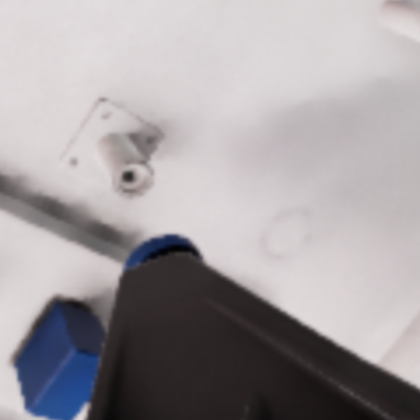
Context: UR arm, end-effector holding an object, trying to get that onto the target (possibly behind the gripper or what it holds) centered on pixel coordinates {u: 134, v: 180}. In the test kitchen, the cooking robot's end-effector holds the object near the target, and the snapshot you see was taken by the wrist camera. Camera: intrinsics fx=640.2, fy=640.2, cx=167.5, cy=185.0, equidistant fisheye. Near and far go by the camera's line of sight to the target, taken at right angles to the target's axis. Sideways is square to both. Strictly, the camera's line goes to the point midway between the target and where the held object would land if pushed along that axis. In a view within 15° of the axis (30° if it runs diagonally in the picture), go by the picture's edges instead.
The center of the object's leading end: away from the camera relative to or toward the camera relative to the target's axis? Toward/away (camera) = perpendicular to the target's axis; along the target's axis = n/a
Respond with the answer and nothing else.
away

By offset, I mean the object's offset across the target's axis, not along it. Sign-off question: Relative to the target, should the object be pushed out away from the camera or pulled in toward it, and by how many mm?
In toward the camera, 4 mm

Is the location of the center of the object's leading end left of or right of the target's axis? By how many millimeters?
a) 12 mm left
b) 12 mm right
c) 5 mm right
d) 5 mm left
d
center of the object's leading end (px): (160, 267)
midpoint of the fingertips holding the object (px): (178, 284)
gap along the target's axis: 21 mm
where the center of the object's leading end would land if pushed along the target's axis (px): (124, 209)
